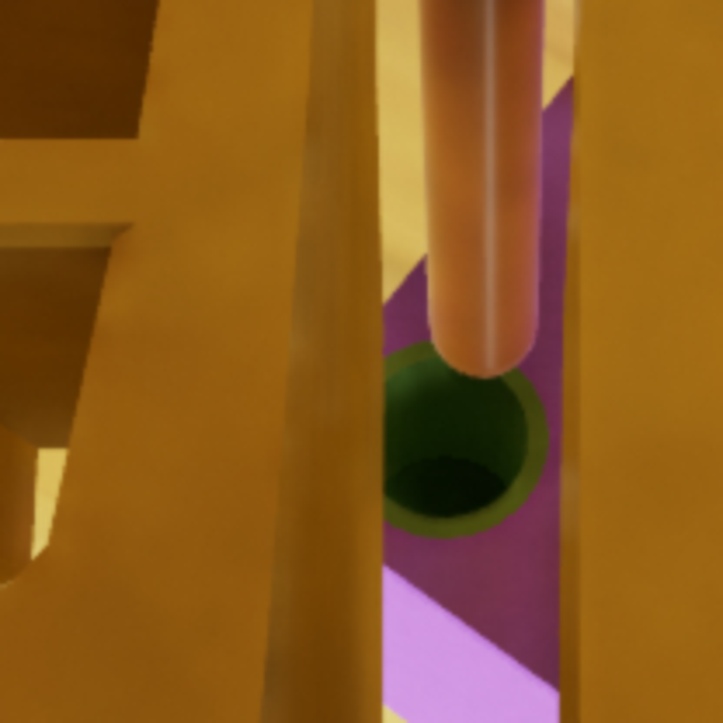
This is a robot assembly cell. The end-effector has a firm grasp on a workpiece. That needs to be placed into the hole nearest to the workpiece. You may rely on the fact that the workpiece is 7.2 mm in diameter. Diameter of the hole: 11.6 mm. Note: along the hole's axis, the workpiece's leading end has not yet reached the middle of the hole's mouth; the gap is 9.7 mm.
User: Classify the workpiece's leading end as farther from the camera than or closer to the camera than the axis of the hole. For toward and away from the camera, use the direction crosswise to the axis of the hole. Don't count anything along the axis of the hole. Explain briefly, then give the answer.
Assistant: Leading end at (483, 340), hole at (444, 435)
Gap along the axis ≈ 9.7 mm
Pushed straight in, it lands at (482, 412)
Its miss has a component of 23.0 px farther from the camera
Scale that way ≈ 13.62 px/mm
Offset = 23.0 / 13.62 = 1.7 mm
Final answer: Farther
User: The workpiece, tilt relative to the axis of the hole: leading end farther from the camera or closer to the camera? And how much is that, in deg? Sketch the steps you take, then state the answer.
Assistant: If it were straight, the workpiece would be seen about 30° from end-on
It's seen about 29° from end-on
Its tail end leans 30 - 29 = 1° closer to the camera, so its leading end points farther from the camera
Final answer: 1° farther
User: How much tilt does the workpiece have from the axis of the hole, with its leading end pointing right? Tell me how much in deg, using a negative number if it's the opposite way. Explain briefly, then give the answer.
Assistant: Leading end at (483, 340)
30 mm back along its center line: (481, 79)
If it were straight, that would be at (490, 72)
The difference has a component of 8.5 px left
At about 17.07 px/mm, that's 8.5 / 17.07 = 0.5 mm
Its tail end leans asin(0.5 / 30) = 1° that way, so its leading end points right
Final answer: 1
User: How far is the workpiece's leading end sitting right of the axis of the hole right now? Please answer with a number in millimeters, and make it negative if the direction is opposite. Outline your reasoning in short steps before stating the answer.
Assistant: Leading end at (483, 340), hole at (444, 435)
Gap along the axis ≈ 9.7 mm
Pushed straight in, it lands at (482, 412)
Its miss has a component of 37.2 px right
Scale that way ≈ 14.32 px/mm
Offset = 37.2 / 14.32 = 2.6 mm
Final answer: 2.6
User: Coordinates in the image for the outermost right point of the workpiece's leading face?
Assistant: (534, 340)
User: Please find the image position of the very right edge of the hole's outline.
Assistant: (528, 436)
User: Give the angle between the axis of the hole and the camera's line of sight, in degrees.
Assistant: 27
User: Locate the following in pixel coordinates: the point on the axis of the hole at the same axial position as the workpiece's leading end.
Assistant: (444, 363)
